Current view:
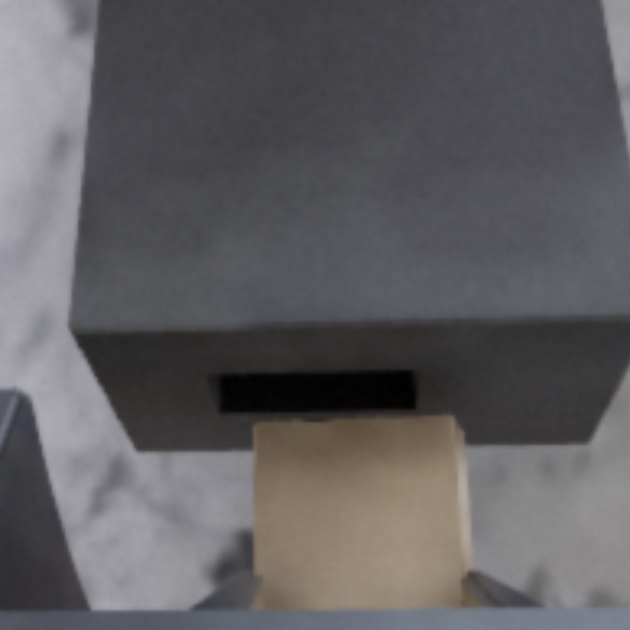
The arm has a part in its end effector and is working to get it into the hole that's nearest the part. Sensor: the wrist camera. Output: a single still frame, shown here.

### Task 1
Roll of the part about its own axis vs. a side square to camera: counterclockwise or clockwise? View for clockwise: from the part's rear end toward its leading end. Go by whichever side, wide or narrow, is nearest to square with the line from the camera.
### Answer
Counterclockwise

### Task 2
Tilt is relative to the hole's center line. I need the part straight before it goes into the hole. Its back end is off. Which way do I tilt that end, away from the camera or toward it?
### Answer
Toward the camera.

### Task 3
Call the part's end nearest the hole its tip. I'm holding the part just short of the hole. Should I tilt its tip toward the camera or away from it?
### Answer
Away from the camera.

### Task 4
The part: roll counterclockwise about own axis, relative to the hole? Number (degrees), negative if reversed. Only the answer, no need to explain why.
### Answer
9
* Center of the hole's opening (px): (314, 392)
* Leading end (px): (361, 426)
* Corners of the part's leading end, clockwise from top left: (253, 421), (453, 414), (464, 430), (278, 437)
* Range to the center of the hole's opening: 17.0 cm
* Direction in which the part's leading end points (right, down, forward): [-0.01, -0.90, 0.44]
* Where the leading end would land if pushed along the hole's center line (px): (360, 393)
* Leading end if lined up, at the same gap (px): (315, 426)
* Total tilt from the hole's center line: 8°
